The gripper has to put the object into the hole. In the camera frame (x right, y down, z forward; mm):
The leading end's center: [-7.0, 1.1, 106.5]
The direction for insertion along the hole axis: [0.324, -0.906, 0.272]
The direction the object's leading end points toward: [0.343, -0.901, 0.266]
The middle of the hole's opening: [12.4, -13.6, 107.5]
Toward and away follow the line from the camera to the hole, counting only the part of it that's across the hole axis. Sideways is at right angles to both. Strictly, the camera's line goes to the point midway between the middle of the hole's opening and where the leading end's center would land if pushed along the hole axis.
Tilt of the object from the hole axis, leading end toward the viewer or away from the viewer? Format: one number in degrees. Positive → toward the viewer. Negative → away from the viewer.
0.4

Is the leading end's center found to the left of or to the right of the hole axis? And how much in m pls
0.0134 m left

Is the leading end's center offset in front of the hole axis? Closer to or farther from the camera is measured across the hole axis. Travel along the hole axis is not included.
No

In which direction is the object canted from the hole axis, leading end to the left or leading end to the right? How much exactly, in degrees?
1.1° right
